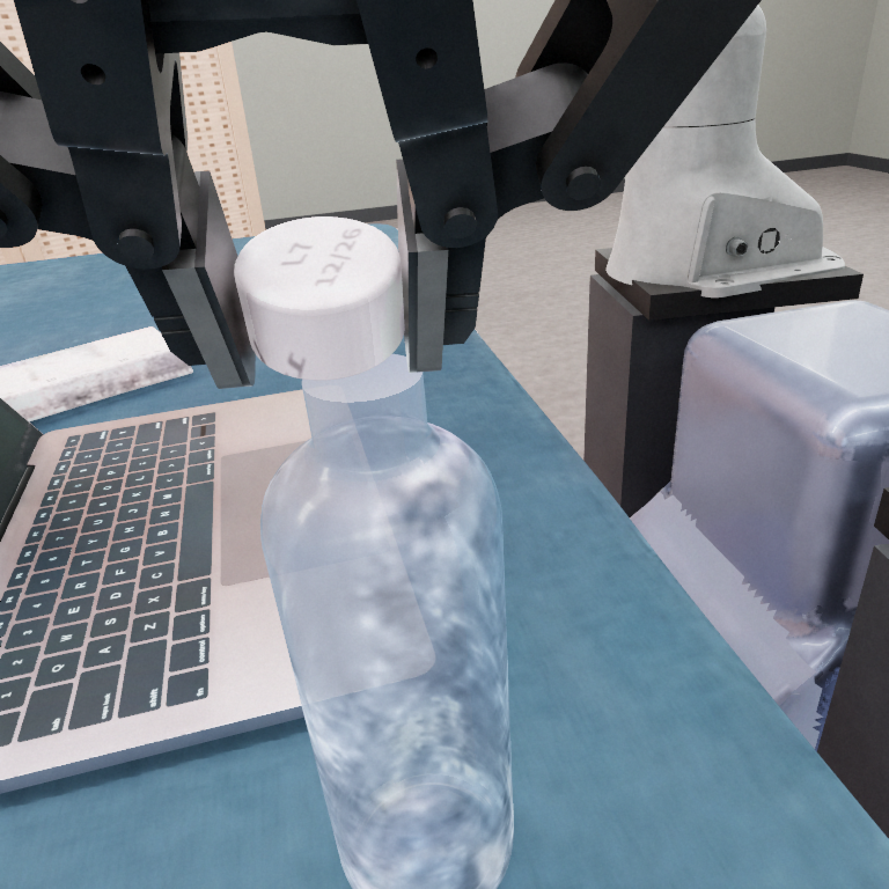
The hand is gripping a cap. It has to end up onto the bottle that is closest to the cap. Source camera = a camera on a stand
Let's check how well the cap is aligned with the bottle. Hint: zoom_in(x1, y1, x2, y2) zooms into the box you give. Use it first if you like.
zoom_in(170, 210, 440, 480)
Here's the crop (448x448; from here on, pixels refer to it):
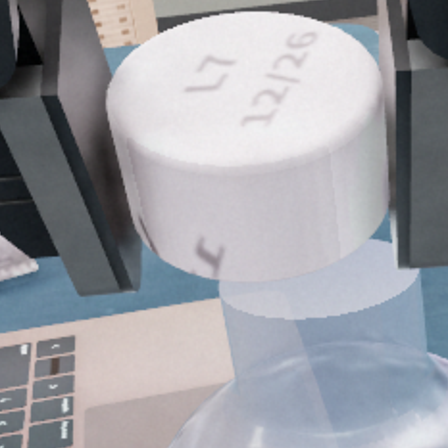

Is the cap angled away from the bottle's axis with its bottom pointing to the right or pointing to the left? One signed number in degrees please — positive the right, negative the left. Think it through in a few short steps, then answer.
Bottom at (262, 196)
10 mm back along its center line: (252, 131)
If it were straight, that would be at (250, 119)
The difference has a component of 1.1 px to the right
At about 8.38 px/mm, that's 1.1 / 8.38 = 0.1 mm
Its top leans asin(0.1 / 10) = 1° that way, so its bottom points to the left
Final answer: -1

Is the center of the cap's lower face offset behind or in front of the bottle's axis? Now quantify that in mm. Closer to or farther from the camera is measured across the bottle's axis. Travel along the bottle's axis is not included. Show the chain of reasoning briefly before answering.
Bottom at (262, 196), bottle at (319, 275)
Gap along the axis ≈ 10.9 mm
Pushed straight on, it lands at (274, 276)
Its miss has a component of 4.7 px away from the viewer
Scale that way ≈ 3.02 px/mm
Offset = 4.7 / 3.02 = 1.6 mm
Final answer: 1.6 mm behind

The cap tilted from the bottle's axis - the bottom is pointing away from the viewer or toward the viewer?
away
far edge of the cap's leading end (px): (253, 121)
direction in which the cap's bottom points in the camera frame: [-0.01, 0.67, 0.74]
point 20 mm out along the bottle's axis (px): (300, 124)
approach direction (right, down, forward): [0.06, 0.87, 0.49]
